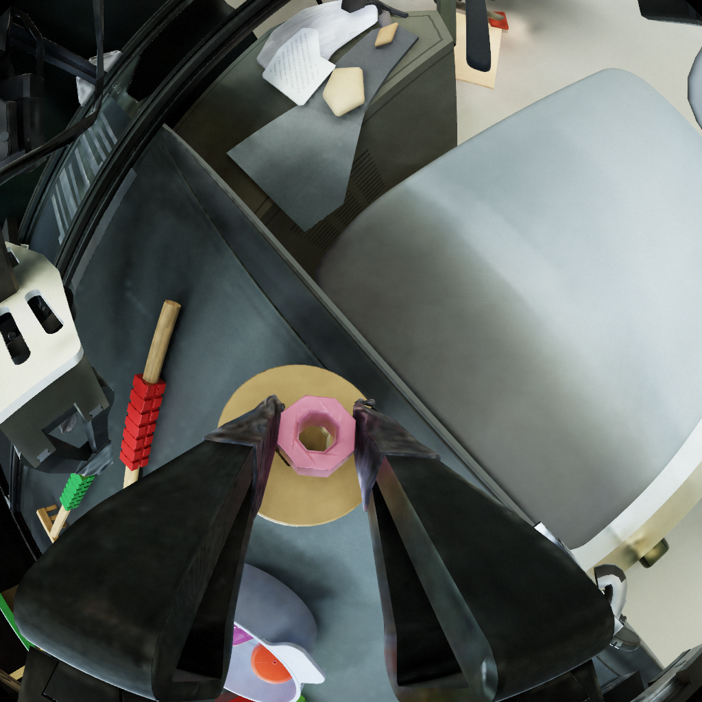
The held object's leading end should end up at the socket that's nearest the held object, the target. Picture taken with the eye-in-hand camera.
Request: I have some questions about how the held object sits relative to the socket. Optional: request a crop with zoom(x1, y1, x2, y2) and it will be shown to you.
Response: zoom(220, 390, 380, 550)
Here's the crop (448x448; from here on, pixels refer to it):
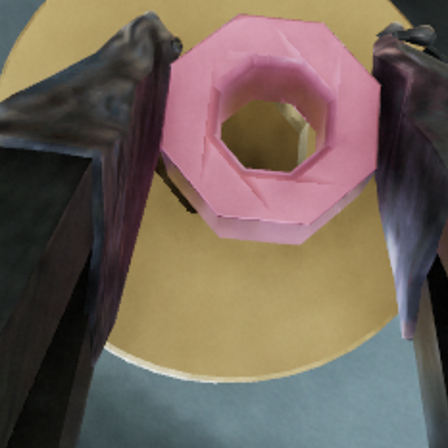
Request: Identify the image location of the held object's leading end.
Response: (267, 149)
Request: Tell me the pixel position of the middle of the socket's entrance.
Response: (229, 140)
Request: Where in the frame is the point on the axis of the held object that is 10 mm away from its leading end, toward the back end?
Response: (271, 124)
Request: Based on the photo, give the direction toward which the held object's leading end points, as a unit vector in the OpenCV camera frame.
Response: [-0.14, 0.49, 0.86]
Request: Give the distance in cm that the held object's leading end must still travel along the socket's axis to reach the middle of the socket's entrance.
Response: 2.4 cm
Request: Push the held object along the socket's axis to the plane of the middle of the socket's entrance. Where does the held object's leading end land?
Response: (242, 195)
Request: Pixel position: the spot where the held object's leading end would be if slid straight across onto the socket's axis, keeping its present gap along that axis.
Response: (251, 82)
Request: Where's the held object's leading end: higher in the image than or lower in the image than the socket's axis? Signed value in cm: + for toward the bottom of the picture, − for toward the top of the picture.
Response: 0.7
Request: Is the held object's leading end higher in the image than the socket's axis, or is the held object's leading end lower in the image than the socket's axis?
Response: Lower
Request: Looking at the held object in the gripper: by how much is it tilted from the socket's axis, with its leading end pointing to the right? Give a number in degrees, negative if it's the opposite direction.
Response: 5
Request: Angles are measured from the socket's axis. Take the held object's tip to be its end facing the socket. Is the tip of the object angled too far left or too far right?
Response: Too far right
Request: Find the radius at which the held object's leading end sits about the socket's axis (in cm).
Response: 0.8 cm
